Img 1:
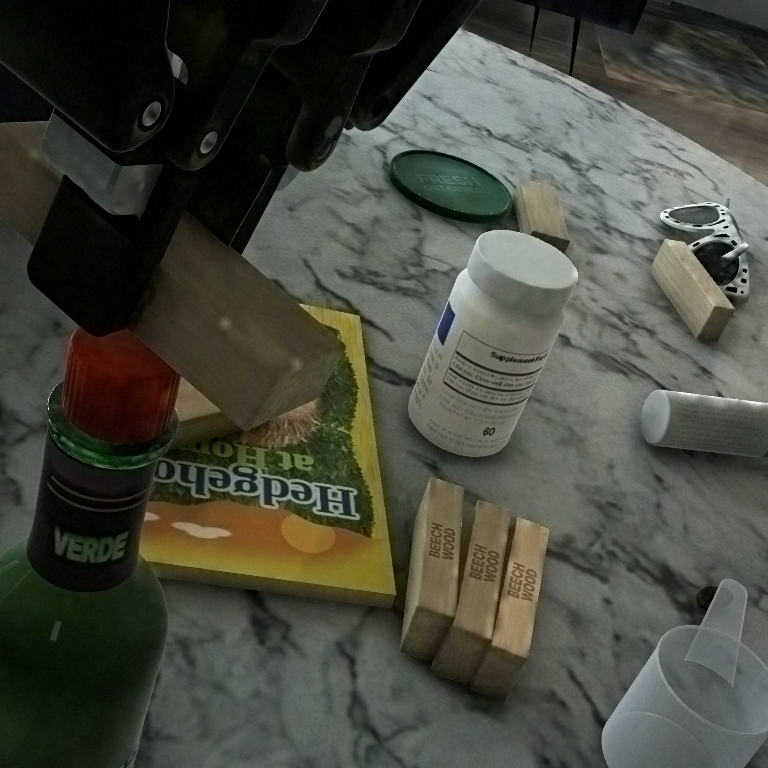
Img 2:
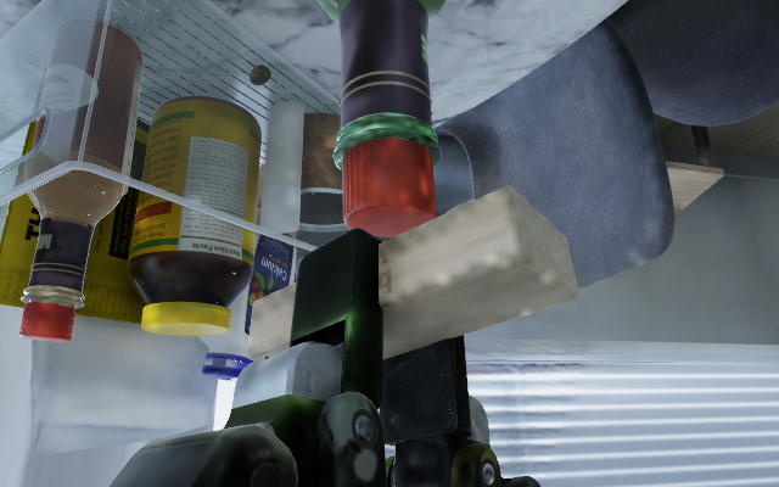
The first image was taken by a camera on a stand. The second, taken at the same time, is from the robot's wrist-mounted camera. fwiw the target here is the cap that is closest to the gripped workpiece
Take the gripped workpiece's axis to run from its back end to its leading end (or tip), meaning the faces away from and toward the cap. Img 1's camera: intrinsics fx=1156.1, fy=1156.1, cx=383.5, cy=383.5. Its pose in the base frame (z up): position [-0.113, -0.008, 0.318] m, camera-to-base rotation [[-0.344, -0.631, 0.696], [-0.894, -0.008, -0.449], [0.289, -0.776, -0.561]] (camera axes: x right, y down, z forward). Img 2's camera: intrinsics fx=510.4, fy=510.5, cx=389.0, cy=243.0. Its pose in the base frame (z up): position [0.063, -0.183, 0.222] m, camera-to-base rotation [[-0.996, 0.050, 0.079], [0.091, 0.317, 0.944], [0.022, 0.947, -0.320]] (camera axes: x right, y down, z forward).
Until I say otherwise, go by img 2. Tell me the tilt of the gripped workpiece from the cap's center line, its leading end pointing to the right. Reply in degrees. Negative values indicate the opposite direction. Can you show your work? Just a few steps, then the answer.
Leading end at (391, 269)
10 mm back along its center line: (393, 308)
If it were straight, that would be at (392, 311)
The difference has a component of 0.2 px to the right
At about 4.39 px/mm, that's 0.2 / 4.39 = 0.0 mm
Its back end leans asin(0.0 / 10) = 0° that way
Final answer: 0

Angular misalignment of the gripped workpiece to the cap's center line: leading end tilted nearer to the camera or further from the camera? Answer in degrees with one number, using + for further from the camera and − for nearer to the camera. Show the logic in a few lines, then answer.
If it were straight, the gripped workpiece would be seen about 74° from end-on
It's seen about 61° from end-on
Its back end leans 74 - 61 = 13° nearer to the camera, so its leading end points further from the camera
Final answer: +13

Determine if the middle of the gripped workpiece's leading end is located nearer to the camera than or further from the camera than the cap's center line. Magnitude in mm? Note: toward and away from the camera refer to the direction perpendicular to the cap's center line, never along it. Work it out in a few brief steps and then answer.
Img 2: leading end at (391, 269), cap at (389, 223)
Img 1: leading end at (140, 297), cap at (128, 344)
Let g be the gap along the axis, d the offset away from img 2's camera, and s the offset to the right in img 2
s ≈ 0.3 mm
In img 2 it looks 11.0 mm out along the axis: 0.93 g + 0.36 d = 11.0
In img 1 it looks 0.4 mm across the axis (right is positive): -0.97 d + 0.22 s = 0.4
Solving: g = 12.0 mm, d = -0.3 mm
Final answer: 0.3 mm nearer
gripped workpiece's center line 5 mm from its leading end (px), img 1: (150, 277)
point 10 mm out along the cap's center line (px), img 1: (136, 304)
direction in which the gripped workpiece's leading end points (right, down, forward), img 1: [-0.49, 0.74, 0.46]
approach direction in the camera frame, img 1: [-0.29, 0.78, 0.56]
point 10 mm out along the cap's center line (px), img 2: (390, 262)
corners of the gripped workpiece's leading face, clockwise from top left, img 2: (251, 300), (504, 176), (564, 232), (322, 326)
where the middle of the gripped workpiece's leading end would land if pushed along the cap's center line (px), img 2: (390, 222)
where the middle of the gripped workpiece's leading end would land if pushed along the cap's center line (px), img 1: (130, 346)
